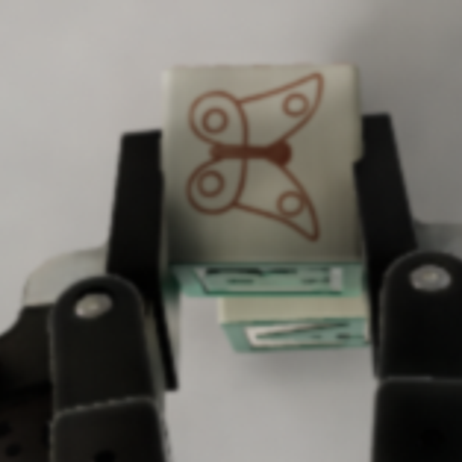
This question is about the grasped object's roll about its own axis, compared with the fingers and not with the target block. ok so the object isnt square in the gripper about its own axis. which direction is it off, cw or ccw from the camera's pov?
cw
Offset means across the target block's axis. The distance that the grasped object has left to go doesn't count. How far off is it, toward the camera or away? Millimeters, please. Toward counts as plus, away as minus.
-4.4 mm
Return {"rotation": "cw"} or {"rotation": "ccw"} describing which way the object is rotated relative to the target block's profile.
{"rotation": "cw"}
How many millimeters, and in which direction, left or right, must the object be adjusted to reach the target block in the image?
4.3 mm, right
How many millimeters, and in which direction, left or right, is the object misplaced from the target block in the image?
4.3 mm, left
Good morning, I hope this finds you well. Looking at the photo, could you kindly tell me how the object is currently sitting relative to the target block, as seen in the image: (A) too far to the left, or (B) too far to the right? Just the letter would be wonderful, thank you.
A
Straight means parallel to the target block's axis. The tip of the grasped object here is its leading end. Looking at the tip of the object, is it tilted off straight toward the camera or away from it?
Away
